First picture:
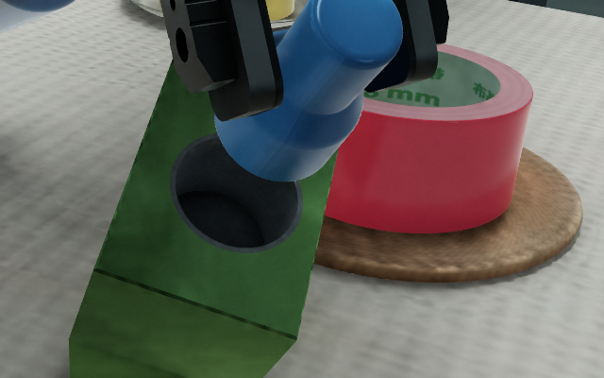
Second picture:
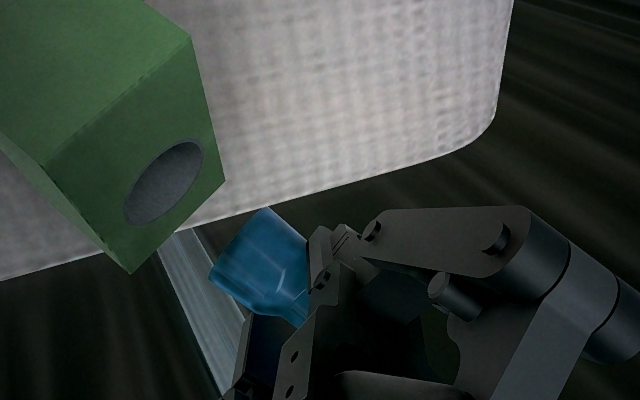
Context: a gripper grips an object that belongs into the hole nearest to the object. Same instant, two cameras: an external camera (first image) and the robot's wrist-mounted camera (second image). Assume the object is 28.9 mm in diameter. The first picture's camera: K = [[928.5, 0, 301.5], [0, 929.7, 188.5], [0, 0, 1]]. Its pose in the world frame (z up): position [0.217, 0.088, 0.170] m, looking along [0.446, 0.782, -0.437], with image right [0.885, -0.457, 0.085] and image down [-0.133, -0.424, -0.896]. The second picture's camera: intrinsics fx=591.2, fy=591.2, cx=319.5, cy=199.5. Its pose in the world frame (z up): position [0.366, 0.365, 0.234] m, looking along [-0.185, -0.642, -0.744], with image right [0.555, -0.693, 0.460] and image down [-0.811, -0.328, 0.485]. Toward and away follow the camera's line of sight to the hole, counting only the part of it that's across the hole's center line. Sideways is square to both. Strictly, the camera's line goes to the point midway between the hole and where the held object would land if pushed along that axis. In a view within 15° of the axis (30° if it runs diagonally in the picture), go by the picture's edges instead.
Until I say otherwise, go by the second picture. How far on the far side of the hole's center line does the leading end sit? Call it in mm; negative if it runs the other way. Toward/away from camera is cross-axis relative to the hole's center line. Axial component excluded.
0
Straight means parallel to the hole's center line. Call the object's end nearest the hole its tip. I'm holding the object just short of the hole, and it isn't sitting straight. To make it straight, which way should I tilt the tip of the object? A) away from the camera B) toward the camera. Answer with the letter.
A
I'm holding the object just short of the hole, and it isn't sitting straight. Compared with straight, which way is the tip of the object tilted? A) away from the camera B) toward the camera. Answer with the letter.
B
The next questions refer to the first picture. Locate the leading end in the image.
(276,121)
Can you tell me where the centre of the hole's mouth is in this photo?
(237,190)
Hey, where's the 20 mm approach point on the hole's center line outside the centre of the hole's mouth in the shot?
(261,148)
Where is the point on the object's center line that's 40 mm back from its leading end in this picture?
(344,37)
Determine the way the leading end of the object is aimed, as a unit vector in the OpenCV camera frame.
[-0.34, 0.33, 0.88]
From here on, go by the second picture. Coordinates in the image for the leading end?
(238,242)
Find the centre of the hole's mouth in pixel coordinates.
(165,183)
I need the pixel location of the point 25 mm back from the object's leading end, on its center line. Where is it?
(301,292)
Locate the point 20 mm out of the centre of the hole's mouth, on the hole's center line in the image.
(210,219)
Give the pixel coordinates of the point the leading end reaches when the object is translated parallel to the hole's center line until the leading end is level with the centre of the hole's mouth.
(165,183)
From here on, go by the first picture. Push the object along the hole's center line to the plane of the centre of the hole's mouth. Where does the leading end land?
(237,190)
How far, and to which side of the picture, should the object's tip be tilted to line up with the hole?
4.8° to the right
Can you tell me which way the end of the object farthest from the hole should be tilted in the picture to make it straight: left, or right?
Left
